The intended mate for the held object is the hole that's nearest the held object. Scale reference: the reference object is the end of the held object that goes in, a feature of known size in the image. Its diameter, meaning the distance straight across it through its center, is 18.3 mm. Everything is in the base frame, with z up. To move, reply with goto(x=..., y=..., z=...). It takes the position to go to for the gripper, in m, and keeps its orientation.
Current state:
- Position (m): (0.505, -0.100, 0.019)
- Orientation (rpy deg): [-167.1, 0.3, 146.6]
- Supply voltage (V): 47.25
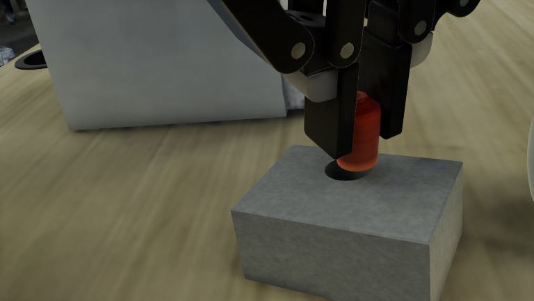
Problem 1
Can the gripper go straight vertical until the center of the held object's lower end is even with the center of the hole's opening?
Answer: goto(x=0.505, y=-0.100, z=0.013)
